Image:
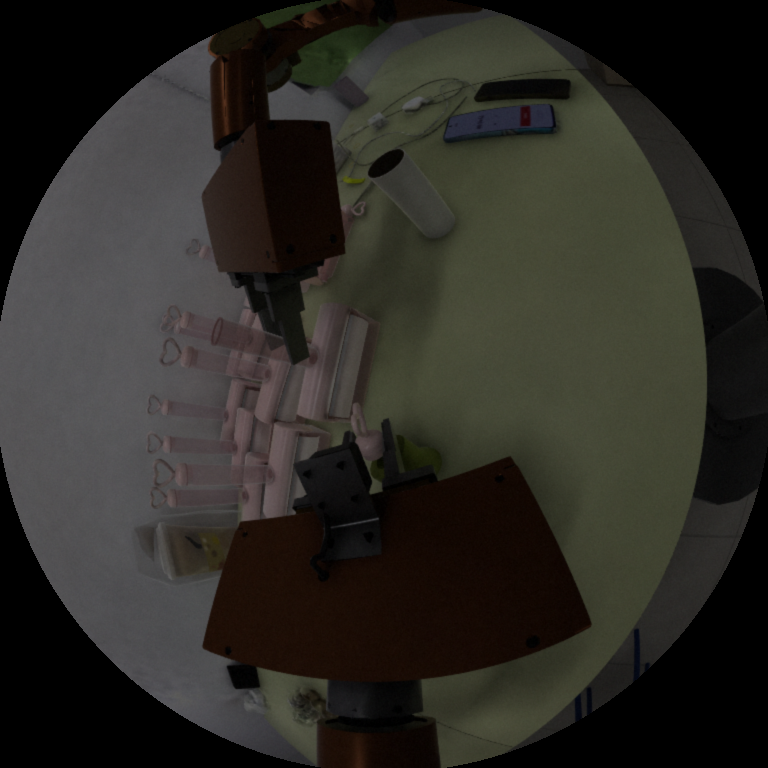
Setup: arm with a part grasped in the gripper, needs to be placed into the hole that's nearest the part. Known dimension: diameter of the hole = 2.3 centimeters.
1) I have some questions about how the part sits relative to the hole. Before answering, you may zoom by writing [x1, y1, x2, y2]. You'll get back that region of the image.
[300, 380, 420, 500]
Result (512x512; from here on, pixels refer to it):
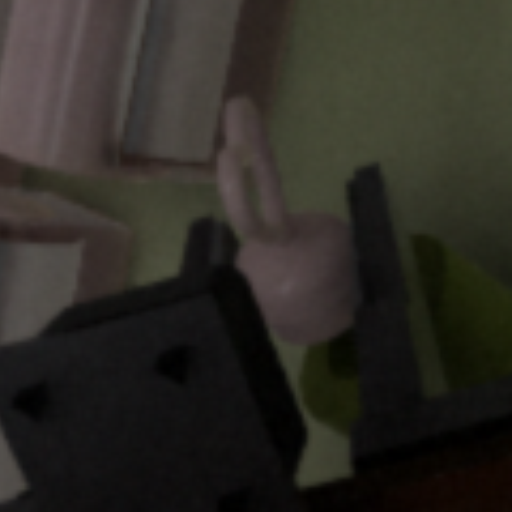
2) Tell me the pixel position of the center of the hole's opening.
(370, 324)
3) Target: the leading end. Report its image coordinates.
(319, 306)
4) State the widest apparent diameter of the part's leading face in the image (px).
107 px
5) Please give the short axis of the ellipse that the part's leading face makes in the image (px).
65 px
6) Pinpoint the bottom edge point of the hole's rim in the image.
(334, 376)
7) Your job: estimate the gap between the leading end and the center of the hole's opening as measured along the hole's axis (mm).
11 mm
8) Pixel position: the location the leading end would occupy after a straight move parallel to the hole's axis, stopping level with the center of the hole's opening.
(367, 338)
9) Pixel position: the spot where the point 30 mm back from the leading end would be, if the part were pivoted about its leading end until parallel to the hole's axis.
(182, 212)
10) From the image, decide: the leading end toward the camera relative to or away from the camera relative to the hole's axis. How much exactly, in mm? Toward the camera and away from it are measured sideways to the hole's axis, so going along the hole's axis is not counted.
toward, 2 mm
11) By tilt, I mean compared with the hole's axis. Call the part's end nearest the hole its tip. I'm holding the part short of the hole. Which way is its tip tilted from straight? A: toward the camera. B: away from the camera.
B
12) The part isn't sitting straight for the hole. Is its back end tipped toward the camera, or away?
Toward
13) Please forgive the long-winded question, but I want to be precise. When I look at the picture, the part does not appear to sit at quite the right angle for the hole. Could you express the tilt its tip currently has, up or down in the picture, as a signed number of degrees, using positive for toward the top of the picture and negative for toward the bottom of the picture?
-22°
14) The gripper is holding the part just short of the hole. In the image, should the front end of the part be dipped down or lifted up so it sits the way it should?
up
